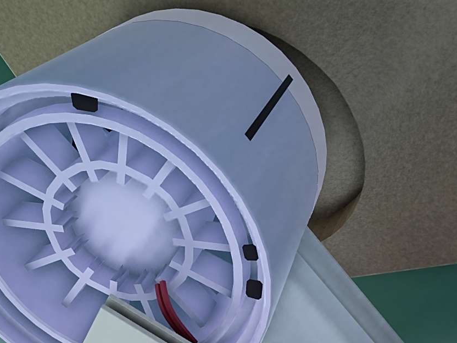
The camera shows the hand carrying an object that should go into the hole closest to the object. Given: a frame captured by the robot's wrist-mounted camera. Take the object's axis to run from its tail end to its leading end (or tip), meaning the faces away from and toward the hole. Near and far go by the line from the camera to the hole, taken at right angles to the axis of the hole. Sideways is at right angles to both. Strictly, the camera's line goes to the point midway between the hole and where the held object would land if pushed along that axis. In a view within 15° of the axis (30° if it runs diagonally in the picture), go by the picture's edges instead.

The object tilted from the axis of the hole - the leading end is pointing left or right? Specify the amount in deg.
left, 1.2°
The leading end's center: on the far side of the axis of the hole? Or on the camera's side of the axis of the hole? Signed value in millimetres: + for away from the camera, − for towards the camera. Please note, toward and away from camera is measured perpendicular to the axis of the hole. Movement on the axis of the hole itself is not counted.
-3.7
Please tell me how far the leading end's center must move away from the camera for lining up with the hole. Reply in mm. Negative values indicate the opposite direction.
3.7
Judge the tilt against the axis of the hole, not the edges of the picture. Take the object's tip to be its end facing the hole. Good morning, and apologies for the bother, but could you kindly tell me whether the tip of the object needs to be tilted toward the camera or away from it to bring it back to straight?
Toward
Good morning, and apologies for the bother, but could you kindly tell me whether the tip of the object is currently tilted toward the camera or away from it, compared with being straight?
Away
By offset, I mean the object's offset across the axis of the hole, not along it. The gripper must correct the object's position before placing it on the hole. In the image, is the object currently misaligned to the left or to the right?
To the left
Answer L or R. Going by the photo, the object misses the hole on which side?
L
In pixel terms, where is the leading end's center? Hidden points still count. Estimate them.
(199, 141)
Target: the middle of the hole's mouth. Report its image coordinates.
(237, 149)
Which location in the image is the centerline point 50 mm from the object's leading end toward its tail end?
(102, 251)
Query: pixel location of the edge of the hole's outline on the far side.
(178, 213)
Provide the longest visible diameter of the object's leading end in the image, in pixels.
262 px
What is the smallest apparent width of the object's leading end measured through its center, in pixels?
221 px
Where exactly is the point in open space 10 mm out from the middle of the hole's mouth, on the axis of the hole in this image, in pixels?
(220, 169)
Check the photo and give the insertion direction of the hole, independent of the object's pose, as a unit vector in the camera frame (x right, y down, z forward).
[0.38, -0.58, 0.72]
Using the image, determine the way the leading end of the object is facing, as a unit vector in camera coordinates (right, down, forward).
[0.24, -0.48, 0.84]
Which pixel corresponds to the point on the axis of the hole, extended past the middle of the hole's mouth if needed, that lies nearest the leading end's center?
(218, 172)
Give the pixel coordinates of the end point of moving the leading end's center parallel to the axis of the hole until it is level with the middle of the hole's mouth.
(219, 119)
